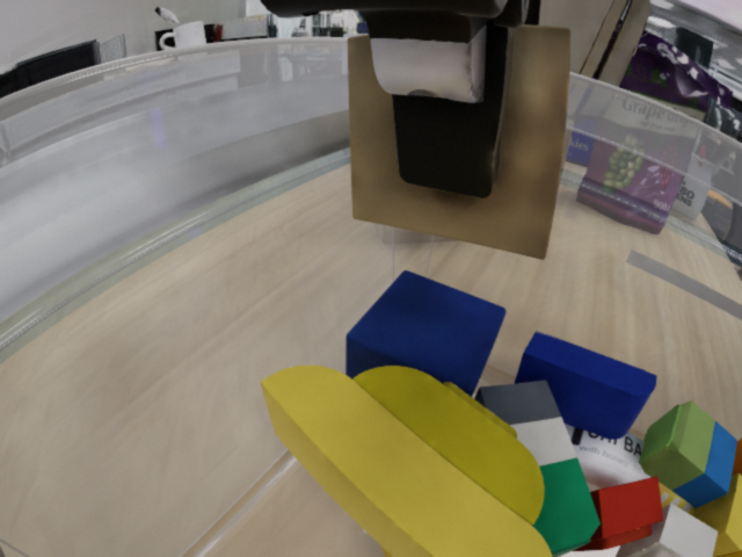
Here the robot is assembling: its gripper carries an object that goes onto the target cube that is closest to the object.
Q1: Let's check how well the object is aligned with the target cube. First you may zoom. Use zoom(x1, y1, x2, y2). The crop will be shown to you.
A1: zoom(180, 10, 600, 430)
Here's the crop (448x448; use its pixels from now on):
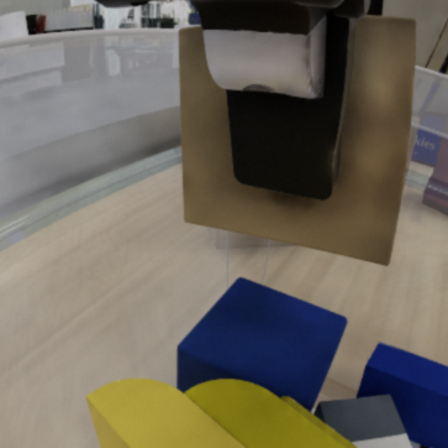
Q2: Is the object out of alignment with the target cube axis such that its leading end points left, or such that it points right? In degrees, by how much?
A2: Right, 8°
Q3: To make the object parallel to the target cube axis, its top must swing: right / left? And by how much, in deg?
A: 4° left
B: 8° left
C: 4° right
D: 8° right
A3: D
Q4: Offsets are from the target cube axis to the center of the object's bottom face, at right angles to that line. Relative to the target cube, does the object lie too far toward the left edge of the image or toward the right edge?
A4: It lies too far toward the right edge.
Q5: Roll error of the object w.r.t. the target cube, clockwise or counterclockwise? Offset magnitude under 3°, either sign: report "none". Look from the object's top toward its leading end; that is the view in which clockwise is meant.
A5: Clockwise
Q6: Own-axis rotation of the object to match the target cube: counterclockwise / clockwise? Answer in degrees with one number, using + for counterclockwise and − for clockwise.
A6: 4
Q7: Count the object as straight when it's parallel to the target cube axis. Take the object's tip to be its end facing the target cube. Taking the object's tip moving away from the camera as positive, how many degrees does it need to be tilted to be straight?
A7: 6°
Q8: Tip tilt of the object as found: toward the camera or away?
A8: As found, the tip is tilted 6° toward the camera.
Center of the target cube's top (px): (270, 330)
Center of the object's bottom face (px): (304, 210)
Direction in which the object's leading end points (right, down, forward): [0.05, 0.87, 0.50]
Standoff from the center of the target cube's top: 49.3 mm
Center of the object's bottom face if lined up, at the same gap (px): (296, 208)
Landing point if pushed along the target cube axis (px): (276, 331)
